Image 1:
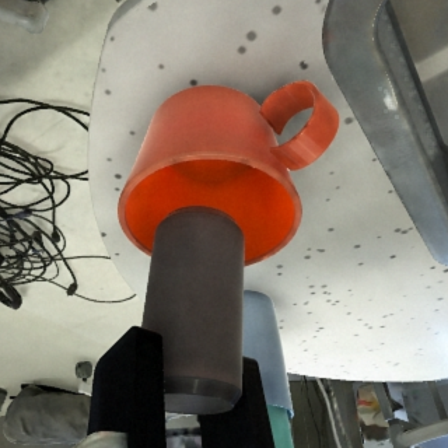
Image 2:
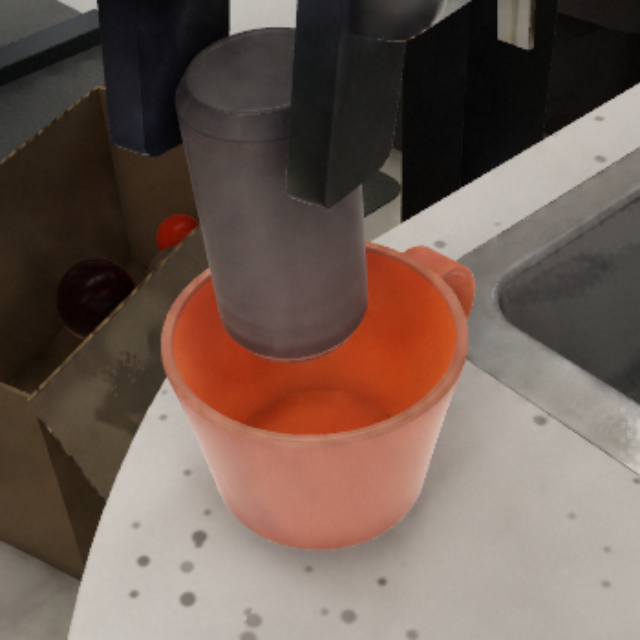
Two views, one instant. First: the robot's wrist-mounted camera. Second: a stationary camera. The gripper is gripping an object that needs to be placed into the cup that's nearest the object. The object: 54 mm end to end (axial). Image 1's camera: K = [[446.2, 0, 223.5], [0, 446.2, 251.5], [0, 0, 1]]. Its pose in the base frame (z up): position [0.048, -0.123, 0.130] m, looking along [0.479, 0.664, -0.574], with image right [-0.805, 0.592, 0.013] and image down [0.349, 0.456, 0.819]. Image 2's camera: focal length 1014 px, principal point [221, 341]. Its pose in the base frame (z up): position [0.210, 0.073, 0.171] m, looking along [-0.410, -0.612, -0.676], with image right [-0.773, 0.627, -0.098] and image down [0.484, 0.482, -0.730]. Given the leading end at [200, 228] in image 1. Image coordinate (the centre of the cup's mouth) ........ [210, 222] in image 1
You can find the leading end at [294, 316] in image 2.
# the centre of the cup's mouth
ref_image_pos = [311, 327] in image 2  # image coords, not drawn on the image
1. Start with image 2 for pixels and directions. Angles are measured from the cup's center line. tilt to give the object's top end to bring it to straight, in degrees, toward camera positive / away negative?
-4°

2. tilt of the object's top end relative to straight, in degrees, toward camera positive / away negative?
+4°

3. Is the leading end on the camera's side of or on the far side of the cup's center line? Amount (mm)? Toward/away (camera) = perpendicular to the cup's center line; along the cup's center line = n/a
0 mm

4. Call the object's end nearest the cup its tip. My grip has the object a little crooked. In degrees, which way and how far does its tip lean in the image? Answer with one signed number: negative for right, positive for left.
-3°

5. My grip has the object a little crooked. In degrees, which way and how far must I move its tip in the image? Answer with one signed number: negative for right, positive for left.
3°

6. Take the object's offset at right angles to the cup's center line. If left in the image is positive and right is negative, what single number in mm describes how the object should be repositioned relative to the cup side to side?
-3 mm

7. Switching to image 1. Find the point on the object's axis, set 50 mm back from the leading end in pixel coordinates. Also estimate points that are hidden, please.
[187, 389]

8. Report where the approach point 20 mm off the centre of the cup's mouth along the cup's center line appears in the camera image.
[210, 275]

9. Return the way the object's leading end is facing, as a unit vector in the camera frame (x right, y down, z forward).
[0.04, -0.86, 0.52]

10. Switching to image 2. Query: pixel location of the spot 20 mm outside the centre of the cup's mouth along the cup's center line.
[307, 244]

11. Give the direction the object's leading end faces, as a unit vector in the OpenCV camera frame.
[0.15, 0.68, 0.72]

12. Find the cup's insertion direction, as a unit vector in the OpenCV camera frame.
[0.10, 0.73, 0.68]

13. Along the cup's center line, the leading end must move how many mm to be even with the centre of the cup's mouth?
3 mm

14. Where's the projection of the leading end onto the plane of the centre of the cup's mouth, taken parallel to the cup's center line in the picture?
[295, 327]

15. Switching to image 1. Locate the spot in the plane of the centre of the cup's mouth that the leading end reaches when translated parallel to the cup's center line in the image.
[200, 221]

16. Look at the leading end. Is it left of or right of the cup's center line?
Left

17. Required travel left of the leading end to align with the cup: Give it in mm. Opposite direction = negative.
-3
